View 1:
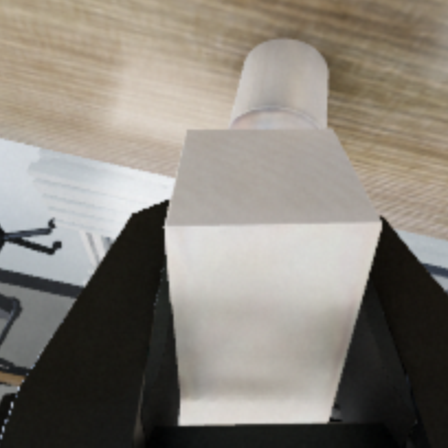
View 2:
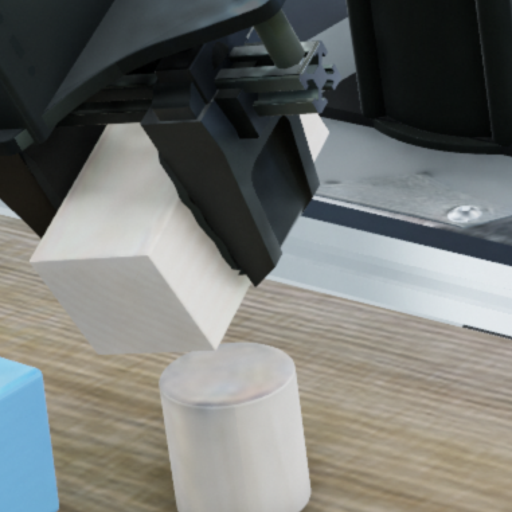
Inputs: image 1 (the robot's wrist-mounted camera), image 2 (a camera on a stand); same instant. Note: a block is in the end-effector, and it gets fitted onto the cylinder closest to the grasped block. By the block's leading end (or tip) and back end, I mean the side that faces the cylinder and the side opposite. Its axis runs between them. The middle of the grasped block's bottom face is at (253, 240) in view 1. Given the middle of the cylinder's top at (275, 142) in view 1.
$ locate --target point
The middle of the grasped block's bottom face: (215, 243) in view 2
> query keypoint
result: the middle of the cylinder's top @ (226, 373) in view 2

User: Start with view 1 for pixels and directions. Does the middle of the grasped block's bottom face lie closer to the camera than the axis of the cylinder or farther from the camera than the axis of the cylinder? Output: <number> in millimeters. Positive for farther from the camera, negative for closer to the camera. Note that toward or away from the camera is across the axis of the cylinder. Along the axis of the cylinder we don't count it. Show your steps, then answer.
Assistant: View 1: leading end at (253, 240), cylinder at (275, 142)
View 2: leading end at (215, 243), cylinder at (226, 373)
Let g be the gap along the axis, d the offset away from view 1's camera, and s the offset to the right in view 1
s ≈ -2.0 mm
In view 1 it looks 23.9 mm out along the axis: 0.78 g + 0.62 d + 0.01 s = 23.9
In view 2 it looks 1.4 mm across the axis (right is positive): 0.58 d - 0.82 s = 1.4
Solving: g = 31.0 mm, d = -0.4 mm
Answer: -0.4

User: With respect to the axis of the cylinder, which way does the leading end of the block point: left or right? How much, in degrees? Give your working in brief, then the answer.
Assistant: Leading end at (253, 240)
20 mm back along its center line: (258, 315)
If it were straight, that would be at (238, 331)
The difference has a component of 16.9 px right
At about 5.01 px/mm, that's 16.9 / 5.01 = 3.4 mm
Its back end leans asin(3.4 / 20) = 10° that way, so its leading end points left
Answer: 10° left

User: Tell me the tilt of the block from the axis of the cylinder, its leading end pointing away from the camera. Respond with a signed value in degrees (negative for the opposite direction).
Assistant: +22
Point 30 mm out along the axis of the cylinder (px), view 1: (261, 238)
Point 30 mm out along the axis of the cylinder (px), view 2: (208, 244)
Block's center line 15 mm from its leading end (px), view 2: (182, 192)
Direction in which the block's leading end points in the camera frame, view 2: [0.46, 0.68, 0.57]
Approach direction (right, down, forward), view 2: [0.13, 0.90, 0.42]
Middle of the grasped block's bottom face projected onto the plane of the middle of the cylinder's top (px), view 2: (233, 375)
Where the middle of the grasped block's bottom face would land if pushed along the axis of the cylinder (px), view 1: (268, 140)
